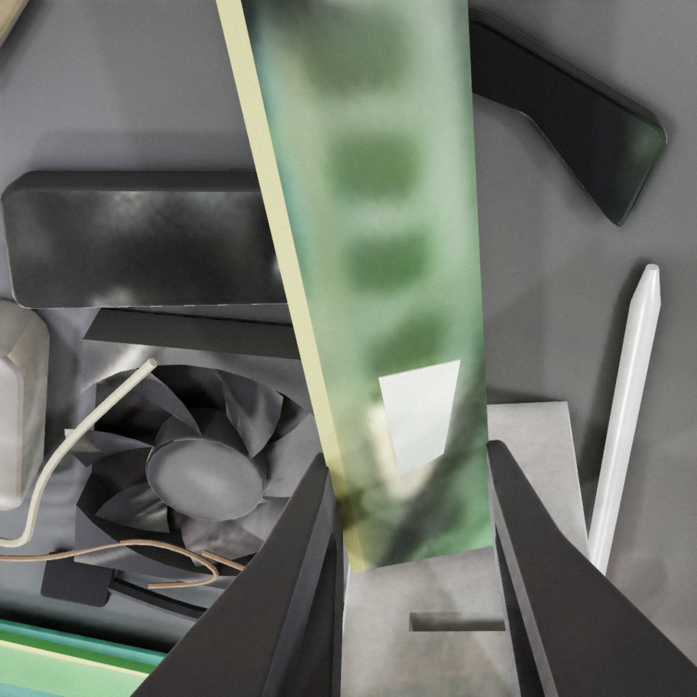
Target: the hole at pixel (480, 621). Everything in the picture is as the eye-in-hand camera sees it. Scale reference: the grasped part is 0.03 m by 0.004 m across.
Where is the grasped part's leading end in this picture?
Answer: (421, 552)
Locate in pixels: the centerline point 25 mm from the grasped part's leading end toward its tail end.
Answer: (409, 473)
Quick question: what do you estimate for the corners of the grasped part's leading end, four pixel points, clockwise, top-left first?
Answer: (349, 557), (488, 531), (493, 546), (351, 573)
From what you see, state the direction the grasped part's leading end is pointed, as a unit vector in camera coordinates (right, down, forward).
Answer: [0.14, 0.76, 0.64]
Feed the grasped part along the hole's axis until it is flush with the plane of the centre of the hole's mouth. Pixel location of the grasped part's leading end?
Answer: (428, 596)
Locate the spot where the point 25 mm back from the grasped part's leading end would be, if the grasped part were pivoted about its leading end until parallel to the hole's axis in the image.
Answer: (407, 474)
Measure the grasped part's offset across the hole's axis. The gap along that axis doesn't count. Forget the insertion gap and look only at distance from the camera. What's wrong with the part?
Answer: Too far from the camera.
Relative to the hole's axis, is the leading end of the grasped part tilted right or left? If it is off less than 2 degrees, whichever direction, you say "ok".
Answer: ok
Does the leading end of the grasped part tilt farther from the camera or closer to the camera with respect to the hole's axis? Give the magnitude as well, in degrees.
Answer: 0 degrees
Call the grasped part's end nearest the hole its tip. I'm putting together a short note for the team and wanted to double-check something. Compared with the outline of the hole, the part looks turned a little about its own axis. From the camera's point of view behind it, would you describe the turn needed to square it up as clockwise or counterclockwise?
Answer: Clockwise
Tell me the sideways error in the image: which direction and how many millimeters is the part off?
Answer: Left, 10 mm
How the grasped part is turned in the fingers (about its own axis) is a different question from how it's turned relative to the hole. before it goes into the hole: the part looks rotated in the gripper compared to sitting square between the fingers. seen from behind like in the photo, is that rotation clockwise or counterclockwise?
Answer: counterclockwise
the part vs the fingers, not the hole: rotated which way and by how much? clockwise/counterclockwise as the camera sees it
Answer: counterclockwise, 9°
